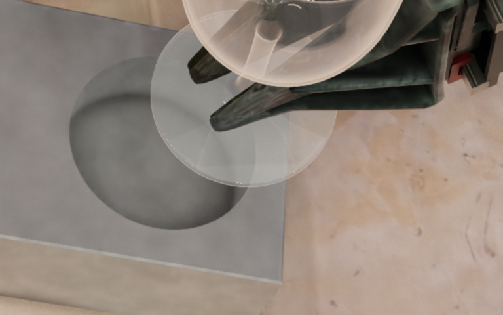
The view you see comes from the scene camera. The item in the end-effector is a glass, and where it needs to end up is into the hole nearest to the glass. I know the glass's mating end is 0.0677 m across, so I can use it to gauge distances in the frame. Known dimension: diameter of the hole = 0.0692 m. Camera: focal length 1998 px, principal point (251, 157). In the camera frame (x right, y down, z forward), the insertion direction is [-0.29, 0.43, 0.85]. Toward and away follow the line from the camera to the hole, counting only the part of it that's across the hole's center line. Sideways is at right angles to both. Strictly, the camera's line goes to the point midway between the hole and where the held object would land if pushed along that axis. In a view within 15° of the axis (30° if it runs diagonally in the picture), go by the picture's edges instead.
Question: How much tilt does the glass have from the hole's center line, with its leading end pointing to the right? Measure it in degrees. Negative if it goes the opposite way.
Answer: 4
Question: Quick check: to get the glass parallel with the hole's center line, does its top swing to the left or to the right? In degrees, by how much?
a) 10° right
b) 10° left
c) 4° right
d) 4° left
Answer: c
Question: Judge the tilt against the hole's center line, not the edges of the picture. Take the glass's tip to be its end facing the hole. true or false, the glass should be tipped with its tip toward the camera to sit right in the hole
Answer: true
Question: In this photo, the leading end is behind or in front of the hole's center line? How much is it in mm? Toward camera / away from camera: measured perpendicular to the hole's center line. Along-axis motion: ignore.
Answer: 25.8 mm behind
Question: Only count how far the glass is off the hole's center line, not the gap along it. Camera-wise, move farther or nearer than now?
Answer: Nearer
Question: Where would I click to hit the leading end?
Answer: (243, 98)
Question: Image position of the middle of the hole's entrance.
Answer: (163, 141)
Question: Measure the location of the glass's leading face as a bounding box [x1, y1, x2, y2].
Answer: [151, 12, 335, 187]
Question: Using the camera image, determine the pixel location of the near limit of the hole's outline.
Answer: (119, 214)
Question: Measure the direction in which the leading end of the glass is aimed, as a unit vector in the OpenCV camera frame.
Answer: [-0.14, 0.33, 0.94]
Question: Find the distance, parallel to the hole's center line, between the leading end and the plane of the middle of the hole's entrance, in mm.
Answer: 11.6 mm
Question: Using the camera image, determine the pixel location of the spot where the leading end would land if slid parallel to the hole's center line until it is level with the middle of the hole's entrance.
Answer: (234, 113)
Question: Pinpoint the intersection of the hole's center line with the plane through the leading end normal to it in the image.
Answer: (171, 127)
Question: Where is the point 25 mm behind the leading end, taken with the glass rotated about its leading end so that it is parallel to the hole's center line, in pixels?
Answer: (264, 65)
